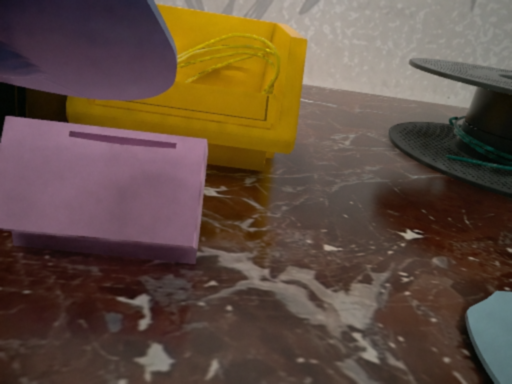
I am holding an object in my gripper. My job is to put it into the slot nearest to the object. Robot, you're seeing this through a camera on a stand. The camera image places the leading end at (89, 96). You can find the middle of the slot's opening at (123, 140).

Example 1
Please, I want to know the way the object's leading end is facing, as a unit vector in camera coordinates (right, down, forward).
[-0.06, -0.07, 1.00]
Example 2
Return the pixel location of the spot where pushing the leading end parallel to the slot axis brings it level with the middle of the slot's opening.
(115, 128)
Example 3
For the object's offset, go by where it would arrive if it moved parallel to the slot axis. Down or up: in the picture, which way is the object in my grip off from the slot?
up
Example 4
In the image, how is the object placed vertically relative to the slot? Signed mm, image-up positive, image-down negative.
+4.3 mm
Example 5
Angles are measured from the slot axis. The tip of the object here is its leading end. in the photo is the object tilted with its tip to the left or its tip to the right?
right
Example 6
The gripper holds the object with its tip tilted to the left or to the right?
The tip is tilted to the right.
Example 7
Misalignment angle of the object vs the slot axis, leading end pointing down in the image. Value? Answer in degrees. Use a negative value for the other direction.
-12
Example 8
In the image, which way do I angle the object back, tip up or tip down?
Tip down
